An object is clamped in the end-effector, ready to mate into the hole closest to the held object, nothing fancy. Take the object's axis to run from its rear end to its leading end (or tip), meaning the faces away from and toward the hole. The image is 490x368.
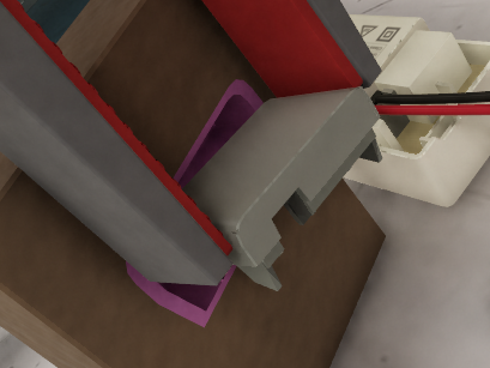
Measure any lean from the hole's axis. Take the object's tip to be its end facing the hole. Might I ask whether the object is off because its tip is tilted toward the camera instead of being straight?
No
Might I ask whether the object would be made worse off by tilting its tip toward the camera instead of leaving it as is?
No
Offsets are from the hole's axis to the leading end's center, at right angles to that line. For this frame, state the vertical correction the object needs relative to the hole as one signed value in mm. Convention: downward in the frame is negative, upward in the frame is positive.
-2.6 mm
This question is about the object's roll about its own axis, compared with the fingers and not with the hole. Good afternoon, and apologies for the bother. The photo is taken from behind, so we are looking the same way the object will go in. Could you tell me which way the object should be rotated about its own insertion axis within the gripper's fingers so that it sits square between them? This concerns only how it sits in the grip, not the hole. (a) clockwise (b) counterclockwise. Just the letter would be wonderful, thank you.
b
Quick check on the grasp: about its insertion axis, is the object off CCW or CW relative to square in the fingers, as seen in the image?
CW
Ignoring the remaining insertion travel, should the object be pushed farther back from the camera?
Yes.
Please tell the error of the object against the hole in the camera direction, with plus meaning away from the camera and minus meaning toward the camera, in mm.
-1.4 mm
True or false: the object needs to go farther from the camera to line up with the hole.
True
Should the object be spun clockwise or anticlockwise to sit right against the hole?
anticlockwise
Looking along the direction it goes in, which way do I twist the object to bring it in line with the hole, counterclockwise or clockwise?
Twist it 10° counterclockwise.
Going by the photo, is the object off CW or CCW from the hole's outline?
It's off 10° CW.
